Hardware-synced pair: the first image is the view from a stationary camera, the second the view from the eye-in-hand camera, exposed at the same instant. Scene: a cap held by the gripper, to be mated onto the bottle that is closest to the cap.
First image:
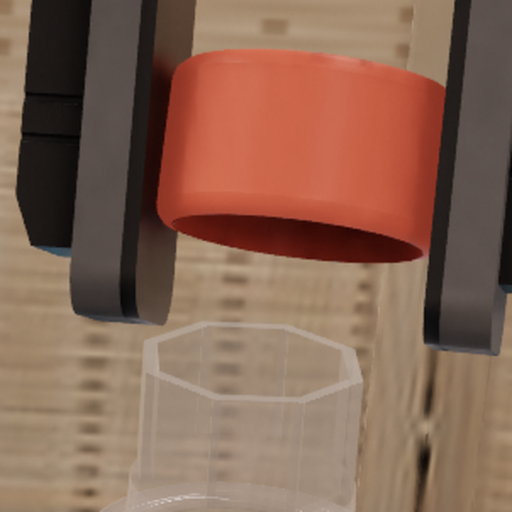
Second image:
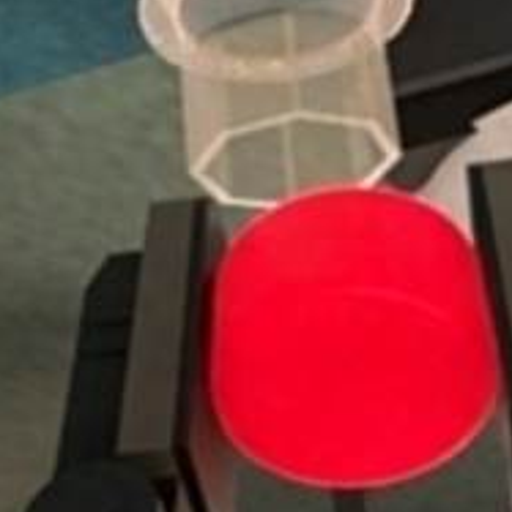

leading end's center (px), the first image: (297, 239)
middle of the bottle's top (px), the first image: (252, 360)
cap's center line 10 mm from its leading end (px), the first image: (309, 143)
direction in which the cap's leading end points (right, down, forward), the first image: [-0.13, 0.98, -0.13]
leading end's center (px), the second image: (349, 286)
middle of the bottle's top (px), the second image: (296, 163)
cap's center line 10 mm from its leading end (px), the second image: (354, 348)
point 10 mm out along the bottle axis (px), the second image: (305, 243)
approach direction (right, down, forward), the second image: [-0.14, -0.86, 0.49]
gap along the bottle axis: 14.7 mm
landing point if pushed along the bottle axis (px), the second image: (334, 169)
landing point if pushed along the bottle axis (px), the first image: (286, 374)
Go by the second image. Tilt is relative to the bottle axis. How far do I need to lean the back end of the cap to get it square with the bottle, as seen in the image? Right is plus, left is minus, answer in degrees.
3°
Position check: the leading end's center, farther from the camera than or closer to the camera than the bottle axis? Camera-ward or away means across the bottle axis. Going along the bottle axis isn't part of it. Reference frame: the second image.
farther
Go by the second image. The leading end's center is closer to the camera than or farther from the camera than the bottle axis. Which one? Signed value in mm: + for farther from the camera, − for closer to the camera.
+2.6
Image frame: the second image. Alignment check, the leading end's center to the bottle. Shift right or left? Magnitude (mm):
4.2 mm left
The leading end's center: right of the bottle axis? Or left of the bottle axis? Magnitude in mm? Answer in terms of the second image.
4.2 mm right
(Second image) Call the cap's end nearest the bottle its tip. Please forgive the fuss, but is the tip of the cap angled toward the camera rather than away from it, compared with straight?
No
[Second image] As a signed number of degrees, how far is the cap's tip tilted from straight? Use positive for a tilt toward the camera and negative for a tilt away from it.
-27°
